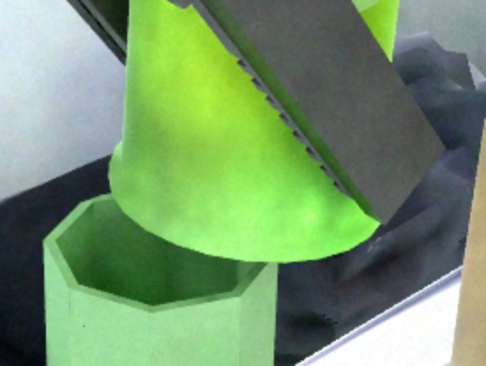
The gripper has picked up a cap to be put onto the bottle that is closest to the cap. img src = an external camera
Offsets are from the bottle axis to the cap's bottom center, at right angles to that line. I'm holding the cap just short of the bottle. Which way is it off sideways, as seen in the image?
Right.
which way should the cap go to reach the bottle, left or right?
left
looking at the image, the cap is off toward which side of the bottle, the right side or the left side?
the right side
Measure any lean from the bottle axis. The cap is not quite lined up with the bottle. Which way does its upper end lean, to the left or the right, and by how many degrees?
To the right, 3°
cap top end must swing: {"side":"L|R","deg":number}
{"side":"L","deg":3}
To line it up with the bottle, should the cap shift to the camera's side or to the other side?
the camera's side
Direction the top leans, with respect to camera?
Away from the camera.
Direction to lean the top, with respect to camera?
Toward the camera.
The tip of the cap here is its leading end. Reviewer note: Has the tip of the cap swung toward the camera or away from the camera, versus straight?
The tip has swung 3° toward the camera.
